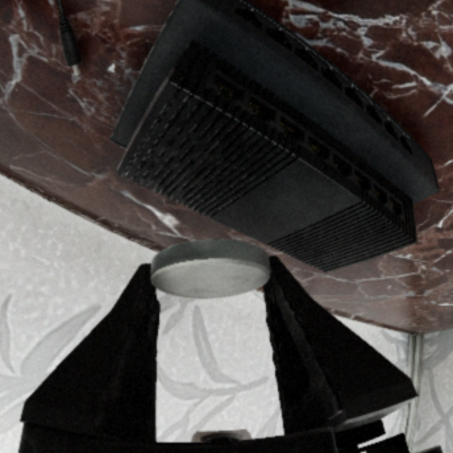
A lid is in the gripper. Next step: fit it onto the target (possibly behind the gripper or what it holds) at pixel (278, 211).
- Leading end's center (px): (210, 264)
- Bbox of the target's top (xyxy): [114, 77, 418, 272]
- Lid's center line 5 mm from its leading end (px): (210, 275)
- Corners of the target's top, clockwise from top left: (168, 77), (418, 241), (325, 272), (114, 172)
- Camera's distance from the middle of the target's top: 13.9 cm
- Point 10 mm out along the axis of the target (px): (275, 231)
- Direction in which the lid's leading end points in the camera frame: [-0.06, -0.78, 0.62]
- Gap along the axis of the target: 29.8 mm
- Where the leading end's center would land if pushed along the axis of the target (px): (224, 203)
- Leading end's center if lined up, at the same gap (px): (269, 274)

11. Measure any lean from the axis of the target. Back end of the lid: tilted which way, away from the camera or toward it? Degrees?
Toward the camera, 2°

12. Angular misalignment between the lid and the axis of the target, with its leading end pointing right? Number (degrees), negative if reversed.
-16
